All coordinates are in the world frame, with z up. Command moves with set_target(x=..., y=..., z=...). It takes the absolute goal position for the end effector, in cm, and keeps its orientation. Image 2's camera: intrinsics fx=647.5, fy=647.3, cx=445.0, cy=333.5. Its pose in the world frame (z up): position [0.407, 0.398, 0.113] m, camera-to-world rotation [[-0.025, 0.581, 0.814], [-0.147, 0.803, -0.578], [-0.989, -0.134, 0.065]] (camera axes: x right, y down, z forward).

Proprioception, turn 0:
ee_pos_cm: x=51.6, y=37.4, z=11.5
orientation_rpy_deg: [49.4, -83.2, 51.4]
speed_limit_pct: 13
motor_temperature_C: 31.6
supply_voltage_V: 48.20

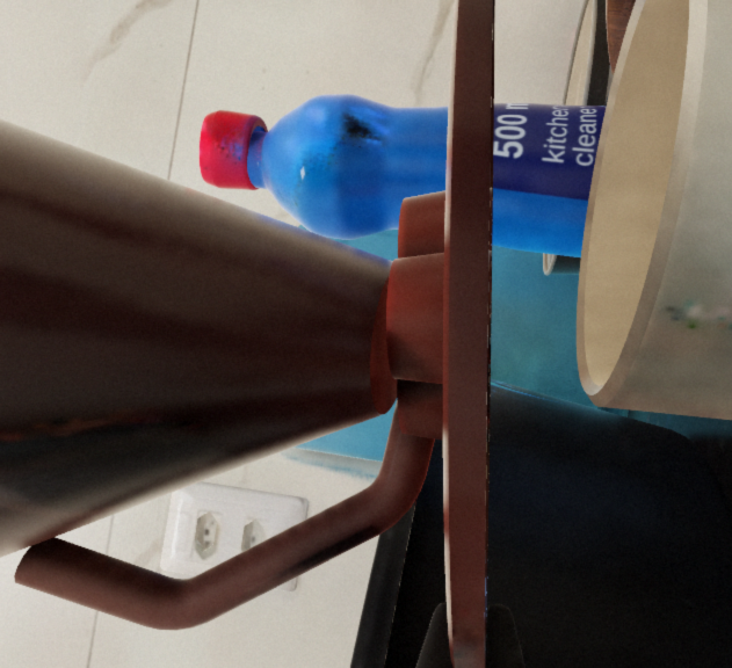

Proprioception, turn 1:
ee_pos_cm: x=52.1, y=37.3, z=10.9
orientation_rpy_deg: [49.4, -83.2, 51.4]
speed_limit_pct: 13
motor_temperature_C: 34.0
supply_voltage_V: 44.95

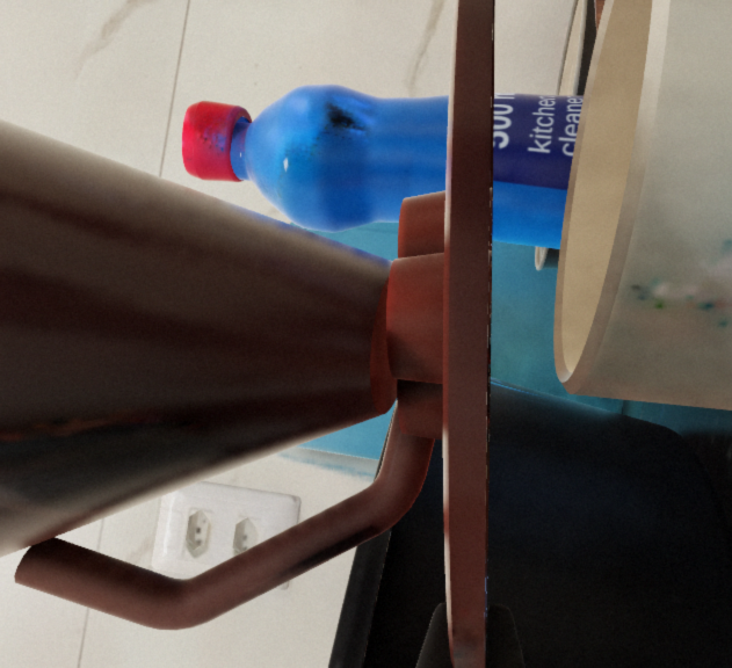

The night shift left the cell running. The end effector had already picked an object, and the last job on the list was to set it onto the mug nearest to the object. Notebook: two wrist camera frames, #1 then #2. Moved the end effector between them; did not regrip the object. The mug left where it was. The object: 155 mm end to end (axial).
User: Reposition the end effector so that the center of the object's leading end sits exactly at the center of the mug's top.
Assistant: set_target(x=49.5, y=35.4, z=9.4)
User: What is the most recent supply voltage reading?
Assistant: 44.95 V
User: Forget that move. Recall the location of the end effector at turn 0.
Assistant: x=51.6, y=37.4, z=11.5
